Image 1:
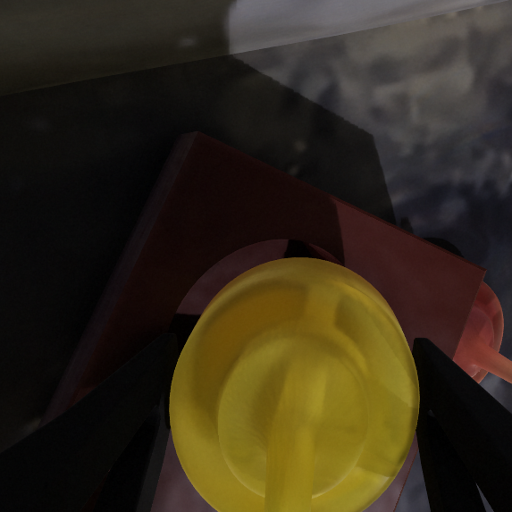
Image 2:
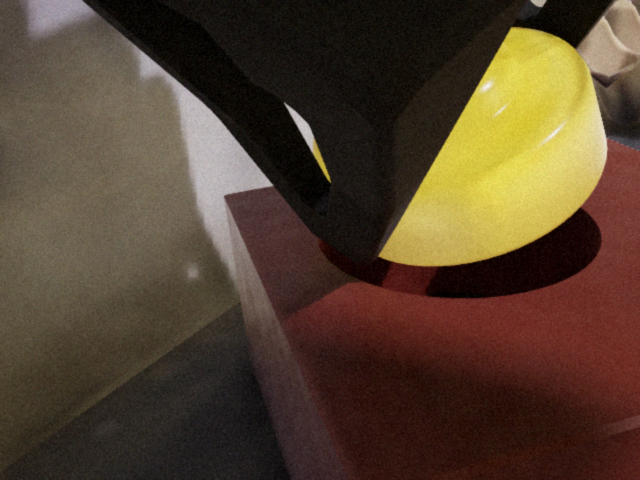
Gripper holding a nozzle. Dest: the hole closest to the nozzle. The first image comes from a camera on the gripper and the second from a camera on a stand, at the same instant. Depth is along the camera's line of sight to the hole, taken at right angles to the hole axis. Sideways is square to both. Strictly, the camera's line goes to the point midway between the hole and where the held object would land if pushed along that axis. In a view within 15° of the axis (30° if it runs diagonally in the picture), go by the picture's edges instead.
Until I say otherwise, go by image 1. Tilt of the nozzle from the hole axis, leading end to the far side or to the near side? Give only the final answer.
far side
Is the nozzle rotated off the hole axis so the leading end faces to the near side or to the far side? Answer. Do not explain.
far side
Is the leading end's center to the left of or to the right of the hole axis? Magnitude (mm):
right, 1.6 mm
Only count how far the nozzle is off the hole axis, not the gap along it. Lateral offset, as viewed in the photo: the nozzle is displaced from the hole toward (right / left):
Right
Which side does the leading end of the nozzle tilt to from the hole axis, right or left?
right
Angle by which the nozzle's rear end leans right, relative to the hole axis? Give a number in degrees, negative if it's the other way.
-17
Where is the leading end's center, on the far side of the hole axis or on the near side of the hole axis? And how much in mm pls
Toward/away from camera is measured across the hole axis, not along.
far side, 1.8 mm
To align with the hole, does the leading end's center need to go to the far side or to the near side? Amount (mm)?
near side, 1.8 mm
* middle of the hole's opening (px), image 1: [272, 348]
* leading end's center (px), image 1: [296, 370]
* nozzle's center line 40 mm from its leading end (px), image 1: [289, 498]
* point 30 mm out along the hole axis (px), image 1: [316, 412]
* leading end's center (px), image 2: [462, 169]
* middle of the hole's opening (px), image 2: [453, 226]
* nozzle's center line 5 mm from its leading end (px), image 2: [455, 149]
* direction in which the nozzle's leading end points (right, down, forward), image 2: [0.39, 0.72, 0.58]
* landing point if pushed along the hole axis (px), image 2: [462, 223]
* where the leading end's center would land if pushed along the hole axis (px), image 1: [280, 348]
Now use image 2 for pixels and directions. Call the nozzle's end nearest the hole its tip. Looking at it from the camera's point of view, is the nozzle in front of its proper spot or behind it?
behind
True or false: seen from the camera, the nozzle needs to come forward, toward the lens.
True
